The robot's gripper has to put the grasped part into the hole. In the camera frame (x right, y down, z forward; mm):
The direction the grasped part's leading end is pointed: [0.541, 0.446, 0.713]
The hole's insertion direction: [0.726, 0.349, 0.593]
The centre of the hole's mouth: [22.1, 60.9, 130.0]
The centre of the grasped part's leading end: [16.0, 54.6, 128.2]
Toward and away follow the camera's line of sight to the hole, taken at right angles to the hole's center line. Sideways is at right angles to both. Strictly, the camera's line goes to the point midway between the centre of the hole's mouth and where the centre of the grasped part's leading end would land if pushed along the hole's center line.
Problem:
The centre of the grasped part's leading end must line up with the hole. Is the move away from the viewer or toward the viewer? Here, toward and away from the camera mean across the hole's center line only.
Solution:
Toward
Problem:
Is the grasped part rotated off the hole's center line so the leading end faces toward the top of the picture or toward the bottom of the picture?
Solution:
Down
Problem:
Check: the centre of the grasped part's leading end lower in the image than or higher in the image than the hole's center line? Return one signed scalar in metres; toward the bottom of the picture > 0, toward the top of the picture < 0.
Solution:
-0.0043
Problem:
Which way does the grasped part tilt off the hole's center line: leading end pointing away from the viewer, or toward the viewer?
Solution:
Away
